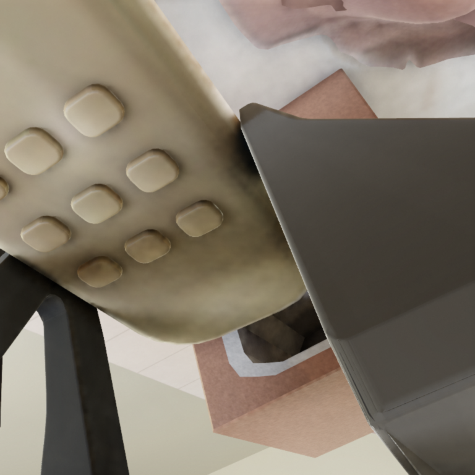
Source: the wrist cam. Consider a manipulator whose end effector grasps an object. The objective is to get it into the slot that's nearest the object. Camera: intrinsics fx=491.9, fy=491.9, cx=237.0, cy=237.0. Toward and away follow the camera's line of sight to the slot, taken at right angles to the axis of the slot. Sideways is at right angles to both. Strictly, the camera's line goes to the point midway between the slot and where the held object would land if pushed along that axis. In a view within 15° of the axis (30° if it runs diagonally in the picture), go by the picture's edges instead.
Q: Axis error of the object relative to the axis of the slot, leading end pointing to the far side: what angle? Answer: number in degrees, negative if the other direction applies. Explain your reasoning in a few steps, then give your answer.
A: If it were straight, the object would be seen about 36° from end-on
It's seen about 43° from end-on
Its back end leans 43 - 36 = 7° to the far side, so its leading end points to the near side
Answer: -7
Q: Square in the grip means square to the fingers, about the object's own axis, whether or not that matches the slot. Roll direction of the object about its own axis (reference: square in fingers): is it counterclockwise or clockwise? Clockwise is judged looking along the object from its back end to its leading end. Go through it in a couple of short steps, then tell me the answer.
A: Across its leading end, its midline runs from x=199, y=325 to x=303, y=278
Square in the fingers, that would run from x=199, y=330 to x=301, y=273
So it's rolled about 6° clockwise
Answer: clockwise
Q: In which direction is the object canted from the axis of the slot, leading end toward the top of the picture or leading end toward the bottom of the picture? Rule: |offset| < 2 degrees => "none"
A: down
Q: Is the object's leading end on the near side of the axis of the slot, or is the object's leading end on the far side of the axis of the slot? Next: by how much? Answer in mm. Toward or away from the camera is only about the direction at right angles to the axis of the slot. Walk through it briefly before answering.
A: Leading end at x=249, y=302, slot at x=317, y=297
Gap along the axis ≈ 12.2 mm
Pushed straight in, it lands at x=273, y=319
Its miss has a component of 21.8 px to the far side
Scale that way ≈ 3.59 px/mm
Offset = 21.8 / 3.59 = 6.1 mm
Answer: 6.1 mm to the far side
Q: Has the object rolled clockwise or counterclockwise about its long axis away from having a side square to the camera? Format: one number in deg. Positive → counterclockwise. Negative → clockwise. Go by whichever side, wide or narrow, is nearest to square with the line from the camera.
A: -31
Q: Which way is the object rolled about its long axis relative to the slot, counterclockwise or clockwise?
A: clockwise
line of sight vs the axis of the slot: 30 degrees
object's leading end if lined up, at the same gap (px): x=296, y=278
